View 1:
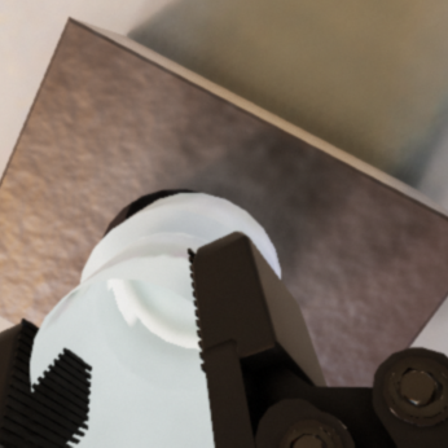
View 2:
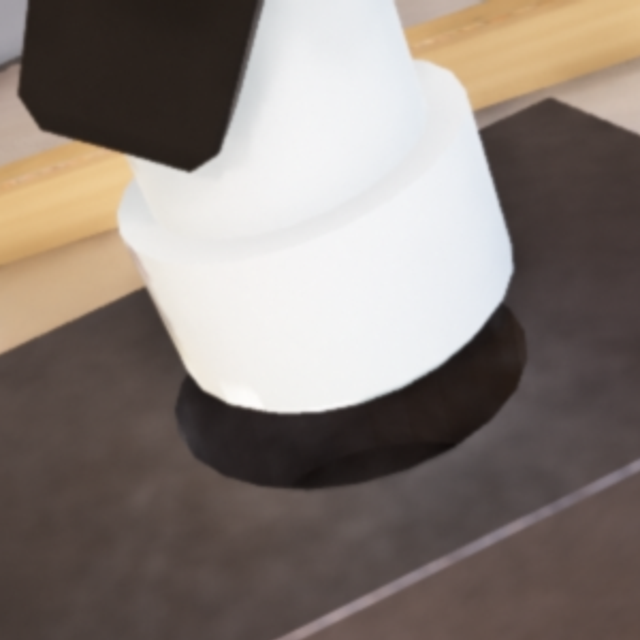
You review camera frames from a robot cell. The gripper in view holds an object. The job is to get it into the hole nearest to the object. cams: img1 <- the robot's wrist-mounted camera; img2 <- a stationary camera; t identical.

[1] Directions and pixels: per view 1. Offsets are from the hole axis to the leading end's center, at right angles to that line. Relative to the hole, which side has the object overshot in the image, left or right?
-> Right
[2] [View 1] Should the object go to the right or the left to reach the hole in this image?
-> The left
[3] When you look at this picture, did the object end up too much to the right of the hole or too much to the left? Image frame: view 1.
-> right
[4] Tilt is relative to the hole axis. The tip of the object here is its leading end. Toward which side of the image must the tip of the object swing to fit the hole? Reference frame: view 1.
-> Left
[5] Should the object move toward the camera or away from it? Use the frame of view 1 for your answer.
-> away
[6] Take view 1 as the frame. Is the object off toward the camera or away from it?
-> toward
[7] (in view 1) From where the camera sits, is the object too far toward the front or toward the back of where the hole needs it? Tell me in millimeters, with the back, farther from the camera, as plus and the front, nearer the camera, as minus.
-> -2.8 mm
